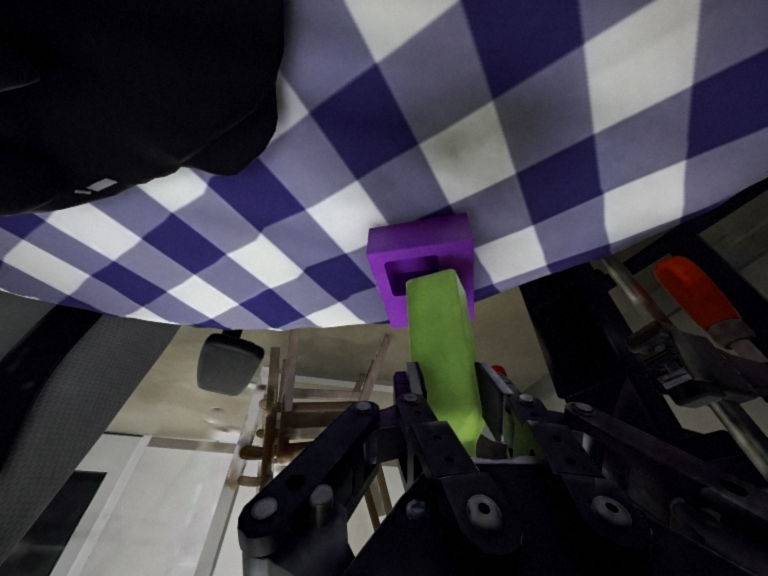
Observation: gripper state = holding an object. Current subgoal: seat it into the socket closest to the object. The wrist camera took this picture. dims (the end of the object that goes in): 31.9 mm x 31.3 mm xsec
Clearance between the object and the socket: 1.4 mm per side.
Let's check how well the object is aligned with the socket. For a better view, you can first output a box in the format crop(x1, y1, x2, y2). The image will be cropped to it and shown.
crop(300, 200, 540, 440)
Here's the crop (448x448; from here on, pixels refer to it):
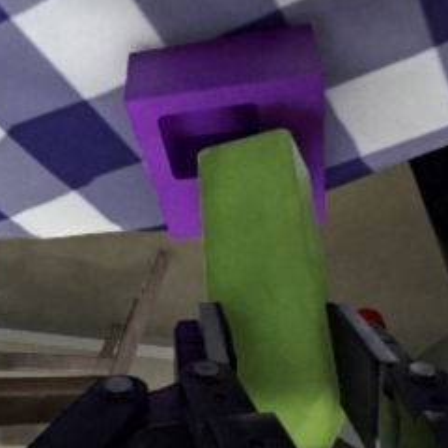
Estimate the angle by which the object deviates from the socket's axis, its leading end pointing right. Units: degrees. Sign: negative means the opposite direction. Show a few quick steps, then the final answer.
Leading end at (253,158)
50 mm back along its center line: (270,297)
If it were straight, that would be at (268,283)
The difference has a component of 2.5 px right
At about 3.43 px/mm, that's 2.5 / 3.43 = 0.7 mm
Its back end leans asin(0.7 / 50) = 1° that way, so its leading end points left
Answer: -1
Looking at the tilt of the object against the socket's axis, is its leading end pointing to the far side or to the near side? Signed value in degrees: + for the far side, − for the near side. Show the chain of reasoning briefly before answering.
Leading end at (253,158)
50 mm back along its center line: (270,297)
If it were straight, that would be at (268,283)
The difference has a component of 17.0 px to the far side
At about 1.72 px/mm, that's 17.0 / 1.72 = 9.9 mm
Its back end leans asin(9.9 / 50) = 11° that way, so its leading end points to the near side
Answer: -11
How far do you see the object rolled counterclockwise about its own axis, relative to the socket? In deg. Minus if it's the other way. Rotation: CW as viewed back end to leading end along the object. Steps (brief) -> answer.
Across its leading end, its midline runs from (212,168) to (297,147)
Matched to the socket, that would run from (209,163) to (298,152)
So it's rolled about 13° counterclockwise
Answer: 13
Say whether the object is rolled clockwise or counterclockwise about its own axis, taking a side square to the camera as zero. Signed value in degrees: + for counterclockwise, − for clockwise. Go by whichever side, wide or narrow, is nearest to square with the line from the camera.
14
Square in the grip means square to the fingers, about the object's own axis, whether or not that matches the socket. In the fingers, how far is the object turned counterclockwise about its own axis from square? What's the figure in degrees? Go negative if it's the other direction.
26
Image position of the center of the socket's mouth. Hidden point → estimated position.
(212,144)
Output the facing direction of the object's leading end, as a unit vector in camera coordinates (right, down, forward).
[-0.02, -0.85, 0.52]
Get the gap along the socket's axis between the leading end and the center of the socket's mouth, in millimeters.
6.7 mm
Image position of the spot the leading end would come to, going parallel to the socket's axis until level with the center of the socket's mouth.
(251,144)
